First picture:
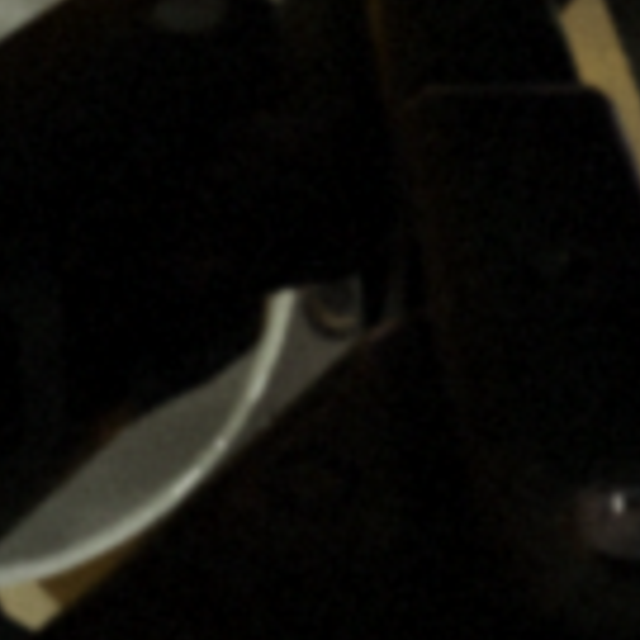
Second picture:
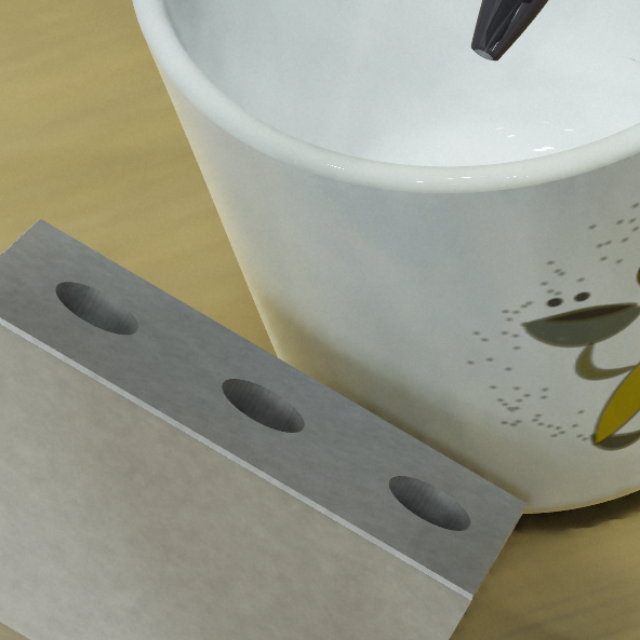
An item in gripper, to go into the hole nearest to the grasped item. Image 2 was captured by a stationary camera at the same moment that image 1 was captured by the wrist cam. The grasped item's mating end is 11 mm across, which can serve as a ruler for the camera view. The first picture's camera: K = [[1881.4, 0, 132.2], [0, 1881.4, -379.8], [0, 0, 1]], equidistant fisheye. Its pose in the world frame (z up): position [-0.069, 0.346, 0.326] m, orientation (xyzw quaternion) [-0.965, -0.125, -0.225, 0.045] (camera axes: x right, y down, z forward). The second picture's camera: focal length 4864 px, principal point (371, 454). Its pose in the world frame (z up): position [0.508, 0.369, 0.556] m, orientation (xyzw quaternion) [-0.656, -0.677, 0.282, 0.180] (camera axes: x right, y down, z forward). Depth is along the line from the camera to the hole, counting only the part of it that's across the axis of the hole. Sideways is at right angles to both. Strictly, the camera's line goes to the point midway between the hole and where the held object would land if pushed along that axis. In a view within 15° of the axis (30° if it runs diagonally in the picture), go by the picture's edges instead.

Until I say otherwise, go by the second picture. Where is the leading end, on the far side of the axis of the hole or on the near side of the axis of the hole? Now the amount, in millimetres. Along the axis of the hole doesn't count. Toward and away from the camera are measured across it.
Far side, 2.5 mm
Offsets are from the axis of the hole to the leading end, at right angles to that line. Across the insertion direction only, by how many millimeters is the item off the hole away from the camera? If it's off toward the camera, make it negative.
+2.5 mm
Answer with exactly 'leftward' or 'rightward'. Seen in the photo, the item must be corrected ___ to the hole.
leftward
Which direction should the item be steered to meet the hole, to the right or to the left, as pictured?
It should be steered to the left.
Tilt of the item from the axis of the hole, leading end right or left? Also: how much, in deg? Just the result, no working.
Right, 1°
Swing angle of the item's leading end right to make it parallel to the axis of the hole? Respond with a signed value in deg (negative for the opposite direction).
-1
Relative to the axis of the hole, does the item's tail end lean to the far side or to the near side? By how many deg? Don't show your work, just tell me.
Near side, 1°
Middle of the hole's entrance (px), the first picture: (295, 438)
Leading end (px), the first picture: (332, 315)
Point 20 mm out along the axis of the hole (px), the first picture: (311, 405)
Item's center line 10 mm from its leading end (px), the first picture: (343, 293)
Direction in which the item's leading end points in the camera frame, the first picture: [-0.06, 0.63, 0.78]
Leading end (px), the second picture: (483, 54)
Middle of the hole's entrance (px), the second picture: (263, 405)
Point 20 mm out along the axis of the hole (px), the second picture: (333, 279)
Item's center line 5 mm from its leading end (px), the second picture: (501, 21)
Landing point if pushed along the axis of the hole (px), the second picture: (284, 409)
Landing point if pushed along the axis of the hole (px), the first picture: (285, 421)
